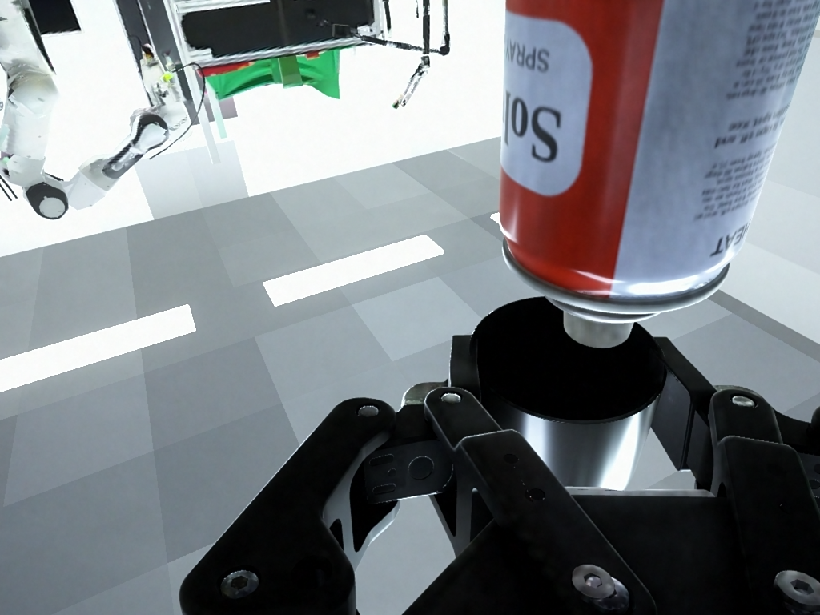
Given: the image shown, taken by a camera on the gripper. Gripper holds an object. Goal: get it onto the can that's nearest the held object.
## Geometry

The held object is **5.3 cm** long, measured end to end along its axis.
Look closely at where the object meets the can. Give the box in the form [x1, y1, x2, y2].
[350, 240, 690, 580]
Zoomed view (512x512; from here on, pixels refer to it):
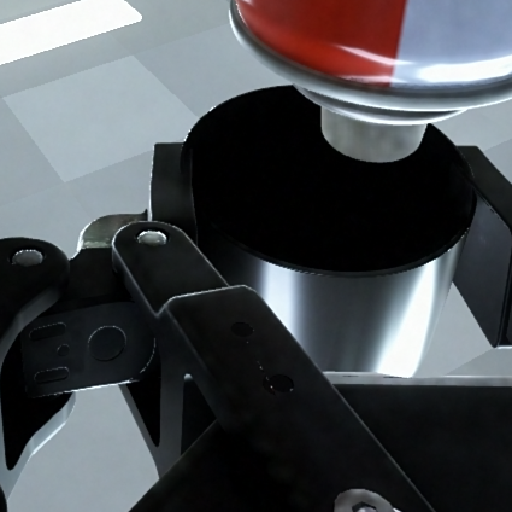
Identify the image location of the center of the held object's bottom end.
(322, 166)
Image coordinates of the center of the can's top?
(370, 134)
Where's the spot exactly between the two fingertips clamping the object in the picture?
(303, 179)
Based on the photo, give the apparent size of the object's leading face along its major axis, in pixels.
300 px
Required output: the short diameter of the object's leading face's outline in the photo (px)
187 px
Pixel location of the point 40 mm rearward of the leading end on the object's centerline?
(300, 308)
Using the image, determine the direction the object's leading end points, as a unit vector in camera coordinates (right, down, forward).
[-0.05, -0.80, -0.59]
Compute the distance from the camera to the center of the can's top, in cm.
15.1 cm
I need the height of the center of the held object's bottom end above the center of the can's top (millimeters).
8.8 mm
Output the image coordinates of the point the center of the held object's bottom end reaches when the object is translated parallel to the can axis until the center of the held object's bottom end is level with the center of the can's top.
(327, 128)
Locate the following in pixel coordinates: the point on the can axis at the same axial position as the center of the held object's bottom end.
(363, 172)
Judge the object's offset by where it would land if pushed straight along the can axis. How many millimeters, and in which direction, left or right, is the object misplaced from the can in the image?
7.2 mm, left
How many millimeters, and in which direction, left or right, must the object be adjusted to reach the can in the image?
7.2 mm, right
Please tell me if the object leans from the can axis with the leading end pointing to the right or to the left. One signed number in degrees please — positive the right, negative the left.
+1
